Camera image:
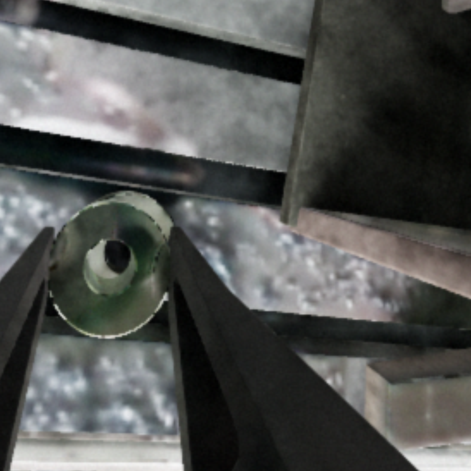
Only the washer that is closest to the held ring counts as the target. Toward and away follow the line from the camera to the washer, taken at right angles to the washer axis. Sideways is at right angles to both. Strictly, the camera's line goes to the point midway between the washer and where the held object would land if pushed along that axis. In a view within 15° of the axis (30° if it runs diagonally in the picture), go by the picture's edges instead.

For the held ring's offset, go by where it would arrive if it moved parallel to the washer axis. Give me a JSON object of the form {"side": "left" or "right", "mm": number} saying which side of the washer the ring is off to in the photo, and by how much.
{"side": "left", "mm": 7}
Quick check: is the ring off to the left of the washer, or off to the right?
It's off to the left.
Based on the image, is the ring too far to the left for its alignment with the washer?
Yes
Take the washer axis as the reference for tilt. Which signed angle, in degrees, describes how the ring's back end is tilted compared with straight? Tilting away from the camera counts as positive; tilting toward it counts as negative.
-10°
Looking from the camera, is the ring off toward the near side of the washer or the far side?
Near side
